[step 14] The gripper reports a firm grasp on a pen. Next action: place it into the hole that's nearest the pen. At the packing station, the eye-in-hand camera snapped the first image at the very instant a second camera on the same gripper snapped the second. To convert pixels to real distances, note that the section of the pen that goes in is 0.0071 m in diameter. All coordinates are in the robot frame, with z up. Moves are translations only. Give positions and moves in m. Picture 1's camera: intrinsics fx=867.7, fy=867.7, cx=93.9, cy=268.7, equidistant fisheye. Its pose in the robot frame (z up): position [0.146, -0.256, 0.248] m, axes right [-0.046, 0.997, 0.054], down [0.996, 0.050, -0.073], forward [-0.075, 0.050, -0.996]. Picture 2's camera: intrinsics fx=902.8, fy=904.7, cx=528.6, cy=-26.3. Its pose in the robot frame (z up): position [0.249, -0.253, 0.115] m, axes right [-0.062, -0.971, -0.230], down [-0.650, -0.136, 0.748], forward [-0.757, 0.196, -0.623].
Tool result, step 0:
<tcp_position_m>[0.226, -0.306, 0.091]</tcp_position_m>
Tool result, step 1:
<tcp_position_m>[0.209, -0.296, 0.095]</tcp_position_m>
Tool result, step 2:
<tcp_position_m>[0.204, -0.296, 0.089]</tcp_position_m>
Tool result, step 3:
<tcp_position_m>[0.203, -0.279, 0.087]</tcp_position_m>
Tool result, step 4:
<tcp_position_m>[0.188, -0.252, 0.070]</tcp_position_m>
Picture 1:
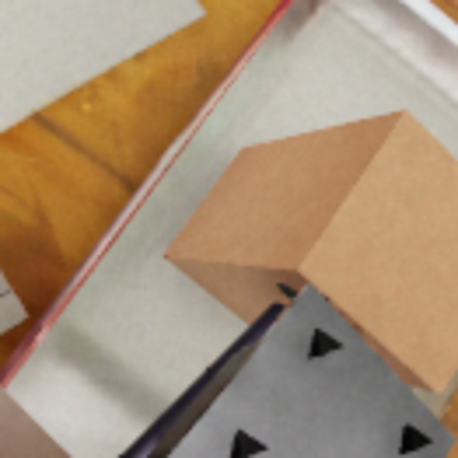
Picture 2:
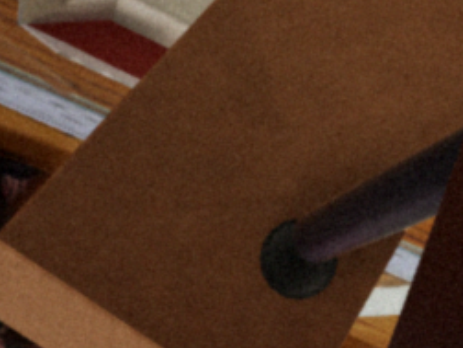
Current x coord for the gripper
0.188 m
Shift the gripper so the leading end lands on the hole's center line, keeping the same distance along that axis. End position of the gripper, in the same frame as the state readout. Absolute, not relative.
[0.188, -0.252, 0.072]
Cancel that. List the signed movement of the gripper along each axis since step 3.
[-0.015, 0.027, -0.017]
